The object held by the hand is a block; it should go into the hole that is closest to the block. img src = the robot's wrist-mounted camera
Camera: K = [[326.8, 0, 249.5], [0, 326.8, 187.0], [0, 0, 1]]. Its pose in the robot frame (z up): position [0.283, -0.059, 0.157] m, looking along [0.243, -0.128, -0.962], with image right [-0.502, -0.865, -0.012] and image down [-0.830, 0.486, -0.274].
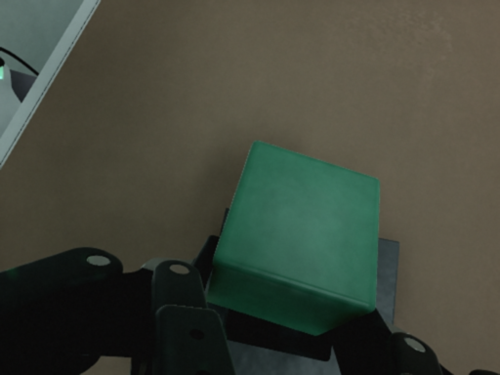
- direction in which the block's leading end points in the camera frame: [-0.17, 0.53, 0.83]
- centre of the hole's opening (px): (283, 293)
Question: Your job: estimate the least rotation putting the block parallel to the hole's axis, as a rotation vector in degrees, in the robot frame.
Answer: [-17, -9, 0]
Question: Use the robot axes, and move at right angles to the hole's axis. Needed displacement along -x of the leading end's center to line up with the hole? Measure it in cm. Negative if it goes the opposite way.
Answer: 1.4
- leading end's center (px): (273, 263)
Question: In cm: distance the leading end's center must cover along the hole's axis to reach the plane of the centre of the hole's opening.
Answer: Unclear from nearly end-on: probably 0.5 to 2.2 cm. A look from the side would settle it.
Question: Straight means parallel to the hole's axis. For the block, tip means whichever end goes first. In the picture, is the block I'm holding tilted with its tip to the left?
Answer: Yes
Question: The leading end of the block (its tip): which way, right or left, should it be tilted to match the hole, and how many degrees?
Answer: Right, 11°
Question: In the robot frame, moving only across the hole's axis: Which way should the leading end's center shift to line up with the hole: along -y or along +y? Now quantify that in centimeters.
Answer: +y, 0.2 cm
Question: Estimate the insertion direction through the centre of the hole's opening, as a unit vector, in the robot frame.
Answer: [0.00, 0.00, -1.00]
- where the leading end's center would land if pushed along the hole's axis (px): (271, 264)
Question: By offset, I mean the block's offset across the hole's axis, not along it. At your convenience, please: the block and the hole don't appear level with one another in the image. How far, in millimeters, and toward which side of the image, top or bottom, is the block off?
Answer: Toward the top, 13 mm
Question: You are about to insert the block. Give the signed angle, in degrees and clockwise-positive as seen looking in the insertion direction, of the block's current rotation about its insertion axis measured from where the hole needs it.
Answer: +5°
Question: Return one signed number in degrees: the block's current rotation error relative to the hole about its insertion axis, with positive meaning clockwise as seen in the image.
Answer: 5
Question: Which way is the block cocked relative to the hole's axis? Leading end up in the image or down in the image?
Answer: down
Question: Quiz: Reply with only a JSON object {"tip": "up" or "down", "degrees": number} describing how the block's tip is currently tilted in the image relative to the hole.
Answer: {"tip": "down", "degrees": 16}
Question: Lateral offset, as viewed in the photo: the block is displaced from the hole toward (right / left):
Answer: Left
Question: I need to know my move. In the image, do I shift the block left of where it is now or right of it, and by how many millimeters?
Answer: Right of it, 5 mm
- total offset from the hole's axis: 1.4 cm
